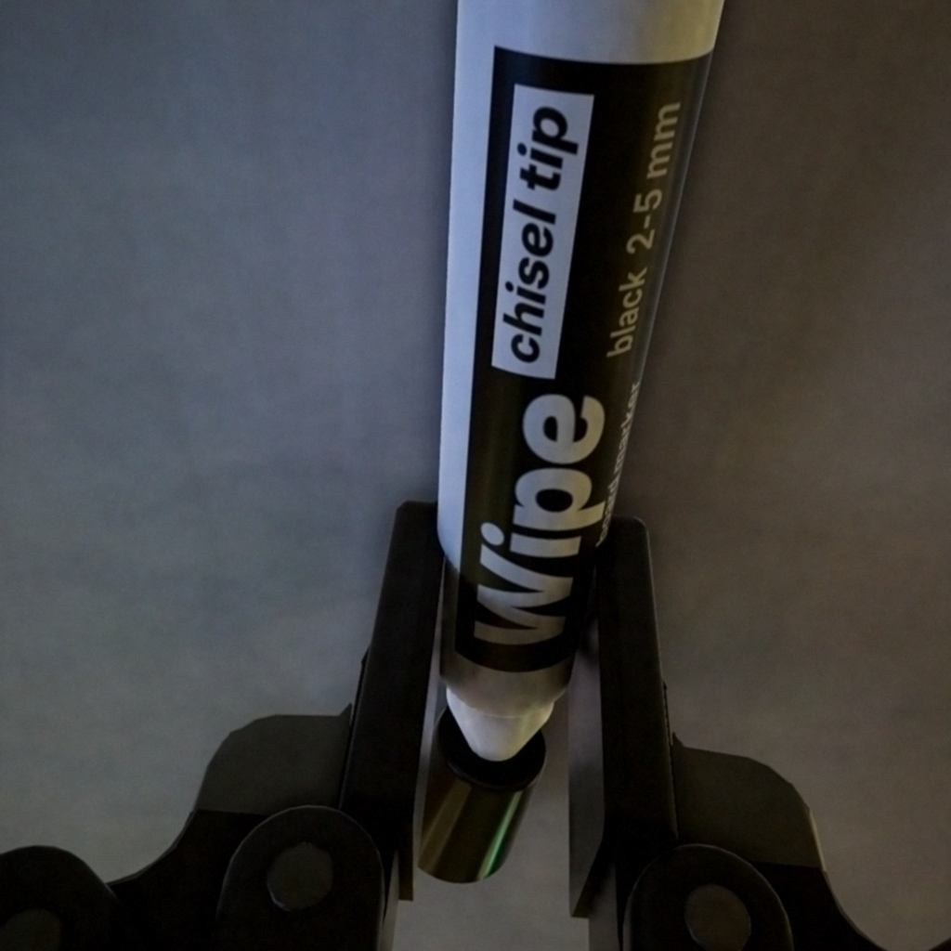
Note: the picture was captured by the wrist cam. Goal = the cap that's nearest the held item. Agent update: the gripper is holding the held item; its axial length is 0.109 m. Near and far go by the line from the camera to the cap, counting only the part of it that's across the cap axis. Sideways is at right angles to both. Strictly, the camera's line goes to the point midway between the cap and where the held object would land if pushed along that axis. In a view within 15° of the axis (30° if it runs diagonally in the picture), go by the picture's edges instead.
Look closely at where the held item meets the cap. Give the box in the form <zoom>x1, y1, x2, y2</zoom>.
<zoom>300, 480, 680, 860</zoom>
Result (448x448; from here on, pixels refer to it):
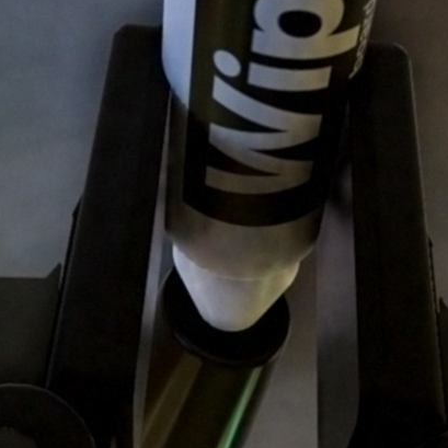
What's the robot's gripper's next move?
Swing the held item's back end 10° right and 7° away from the camera, pivoting on its leading end. Shift the held item 0.7 mm away from the camera. Then guide it straight in.
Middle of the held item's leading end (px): (230, 301)
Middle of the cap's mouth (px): (227, 304)
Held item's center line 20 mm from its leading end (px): (243, 193)
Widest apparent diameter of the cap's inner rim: 122 px
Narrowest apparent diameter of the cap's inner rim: 96 px
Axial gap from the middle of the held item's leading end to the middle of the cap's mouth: 1.8 mm
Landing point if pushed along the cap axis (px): (226, 309)
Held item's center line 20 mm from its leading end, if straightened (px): (280, 190)
